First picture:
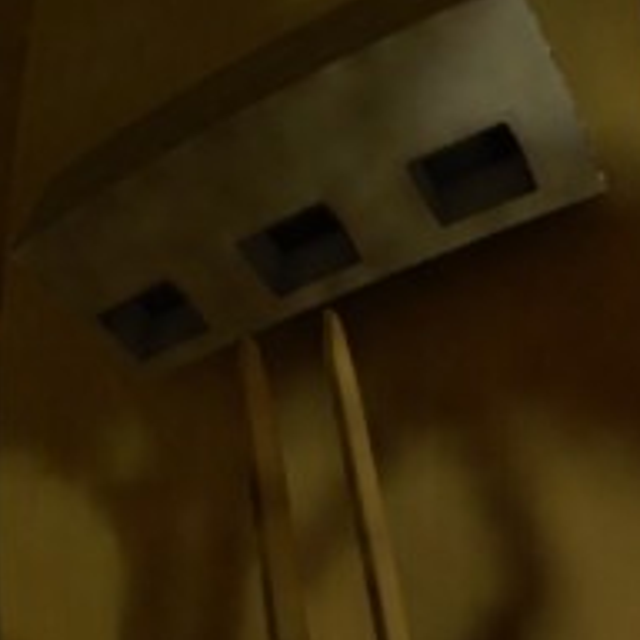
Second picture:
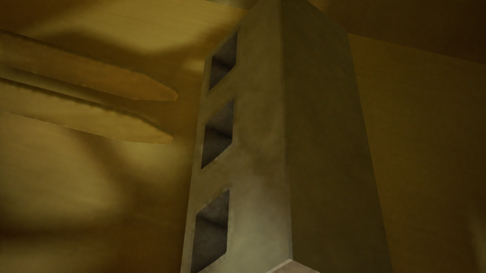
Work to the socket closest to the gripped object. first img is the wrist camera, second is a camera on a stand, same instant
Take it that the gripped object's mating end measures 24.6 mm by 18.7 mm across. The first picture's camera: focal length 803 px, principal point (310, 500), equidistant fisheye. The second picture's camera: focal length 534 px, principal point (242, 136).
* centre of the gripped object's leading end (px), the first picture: (289, 329)
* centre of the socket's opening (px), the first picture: (299, 251)
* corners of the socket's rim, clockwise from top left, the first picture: (232, 244), (324, 199), (365, 260), (276, 299)
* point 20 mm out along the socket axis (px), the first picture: (294, 300)
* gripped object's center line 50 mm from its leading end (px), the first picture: (319, 510)
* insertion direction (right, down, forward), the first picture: [0.05, -0.79, 0.61]
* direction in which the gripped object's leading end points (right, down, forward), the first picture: [-0.14, -0.88, 0.45]
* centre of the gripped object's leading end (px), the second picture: (174, 116)
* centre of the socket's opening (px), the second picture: (217, 133)
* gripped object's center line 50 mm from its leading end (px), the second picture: (49, 83)
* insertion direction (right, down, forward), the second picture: [0.78, 0.44, 0.44]
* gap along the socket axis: 15 mm
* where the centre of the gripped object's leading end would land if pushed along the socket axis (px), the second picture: (204, 132)
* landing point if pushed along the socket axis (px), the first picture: (293, 292)
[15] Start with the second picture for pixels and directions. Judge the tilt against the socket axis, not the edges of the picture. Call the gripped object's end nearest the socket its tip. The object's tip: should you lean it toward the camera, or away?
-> away
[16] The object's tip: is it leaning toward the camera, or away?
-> toward
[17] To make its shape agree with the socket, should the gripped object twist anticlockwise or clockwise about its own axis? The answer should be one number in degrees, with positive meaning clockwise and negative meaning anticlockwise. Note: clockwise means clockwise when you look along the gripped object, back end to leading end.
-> -9.2
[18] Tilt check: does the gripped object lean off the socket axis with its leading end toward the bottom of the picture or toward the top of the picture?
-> up
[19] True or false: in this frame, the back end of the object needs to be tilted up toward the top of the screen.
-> True
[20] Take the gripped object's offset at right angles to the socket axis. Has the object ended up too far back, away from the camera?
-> Yes
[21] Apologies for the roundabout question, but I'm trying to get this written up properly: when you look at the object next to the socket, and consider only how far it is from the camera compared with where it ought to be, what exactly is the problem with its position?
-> It's too far from the camera
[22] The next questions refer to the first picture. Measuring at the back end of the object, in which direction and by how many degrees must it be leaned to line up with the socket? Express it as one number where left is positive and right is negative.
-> +11.8°
